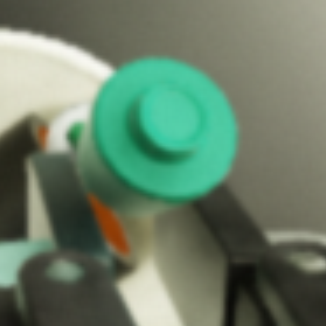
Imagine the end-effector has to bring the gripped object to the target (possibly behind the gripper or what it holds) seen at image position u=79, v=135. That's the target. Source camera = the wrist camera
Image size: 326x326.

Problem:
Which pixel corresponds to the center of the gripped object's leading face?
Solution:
(130, 162)
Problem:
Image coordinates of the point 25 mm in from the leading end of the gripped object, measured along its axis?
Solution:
(167, 118)
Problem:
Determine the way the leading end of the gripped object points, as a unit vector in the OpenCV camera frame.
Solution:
[0.00, 0.32, 0.95]
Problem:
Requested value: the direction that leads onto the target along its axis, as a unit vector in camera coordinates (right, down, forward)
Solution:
[0.29, 0.02, 0.96]
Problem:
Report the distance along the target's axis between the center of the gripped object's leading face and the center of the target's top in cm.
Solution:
Can't tell exactly when looking along the axis: about 0.40 to 2.30 cm. A side view would settle it.
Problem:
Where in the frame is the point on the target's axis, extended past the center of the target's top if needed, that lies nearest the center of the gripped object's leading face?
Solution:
(61, 142)
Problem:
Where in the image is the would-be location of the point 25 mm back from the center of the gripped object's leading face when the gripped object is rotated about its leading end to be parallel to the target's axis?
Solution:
(111, 178)
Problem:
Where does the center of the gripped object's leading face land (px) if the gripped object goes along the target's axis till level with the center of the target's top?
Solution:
(141, 153)
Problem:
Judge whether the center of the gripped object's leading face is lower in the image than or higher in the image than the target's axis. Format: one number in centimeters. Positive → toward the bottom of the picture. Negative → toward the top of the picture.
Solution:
+0.29
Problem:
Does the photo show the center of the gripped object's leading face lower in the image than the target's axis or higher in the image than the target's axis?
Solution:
Lower
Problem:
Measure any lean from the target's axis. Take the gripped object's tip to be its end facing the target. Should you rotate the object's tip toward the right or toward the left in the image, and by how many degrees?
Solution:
Toward the right, 15.8°
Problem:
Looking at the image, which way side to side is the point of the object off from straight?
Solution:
Left
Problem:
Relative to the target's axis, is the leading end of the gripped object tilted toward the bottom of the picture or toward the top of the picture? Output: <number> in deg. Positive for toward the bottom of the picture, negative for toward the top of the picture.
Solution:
+17.7
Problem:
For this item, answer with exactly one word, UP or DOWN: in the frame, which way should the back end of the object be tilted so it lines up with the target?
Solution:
DOWN
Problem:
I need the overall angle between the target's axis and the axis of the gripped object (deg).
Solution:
24.1°
